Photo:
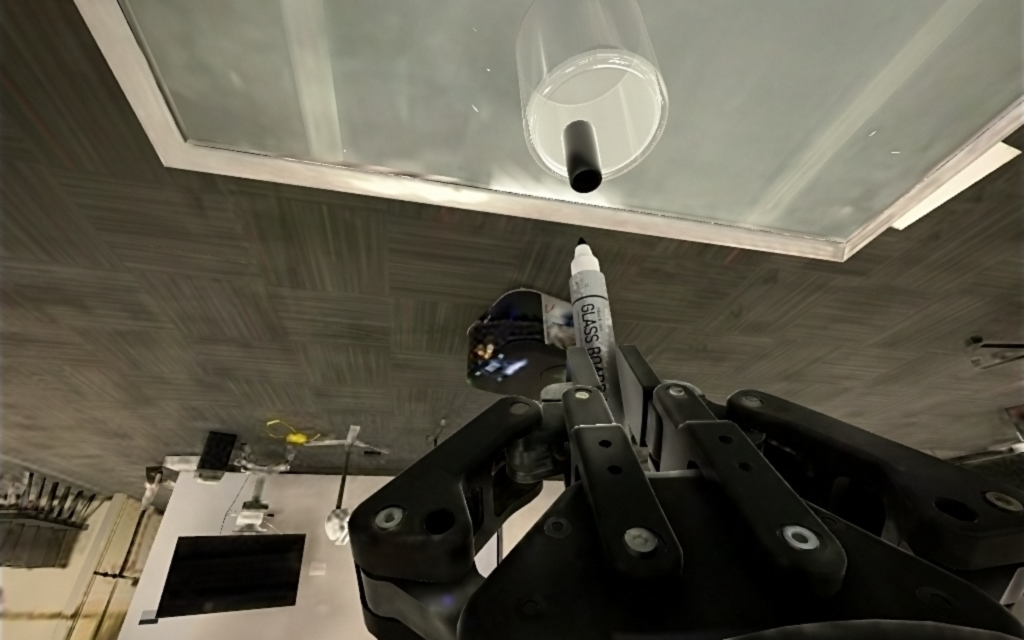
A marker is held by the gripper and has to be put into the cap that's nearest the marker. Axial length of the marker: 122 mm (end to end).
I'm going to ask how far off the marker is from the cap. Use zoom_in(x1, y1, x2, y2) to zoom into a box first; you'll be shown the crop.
zoom_in(520, 130, 690, 300)
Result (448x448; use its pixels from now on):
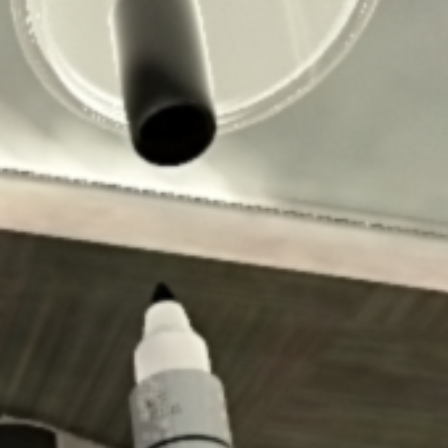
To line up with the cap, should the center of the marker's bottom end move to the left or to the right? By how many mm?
6.7 mm right
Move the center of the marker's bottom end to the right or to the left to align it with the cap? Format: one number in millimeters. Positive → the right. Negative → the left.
6.7
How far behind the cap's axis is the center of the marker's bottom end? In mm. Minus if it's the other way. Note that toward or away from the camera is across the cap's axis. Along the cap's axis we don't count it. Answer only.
6.7
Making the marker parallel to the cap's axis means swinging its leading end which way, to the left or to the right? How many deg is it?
1° left
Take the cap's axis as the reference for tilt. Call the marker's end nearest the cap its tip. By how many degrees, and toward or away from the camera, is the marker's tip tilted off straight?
3 degrees, toward the camera.
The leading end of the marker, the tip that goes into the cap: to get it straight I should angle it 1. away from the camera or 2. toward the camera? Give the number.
1
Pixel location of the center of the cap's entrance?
[174, 134]
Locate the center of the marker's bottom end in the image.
[160, 284]
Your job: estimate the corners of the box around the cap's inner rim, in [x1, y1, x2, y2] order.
[138, 105, 210, 162]
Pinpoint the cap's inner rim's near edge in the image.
[170, 106]
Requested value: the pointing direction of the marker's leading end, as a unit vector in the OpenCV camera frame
[-0.03, -0.87, 0.49]
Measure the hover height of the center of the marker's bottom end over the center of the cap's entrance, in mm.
30.1
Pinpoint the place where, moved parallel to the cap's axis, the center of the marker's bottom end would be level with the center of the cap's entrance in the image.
[143, 169]
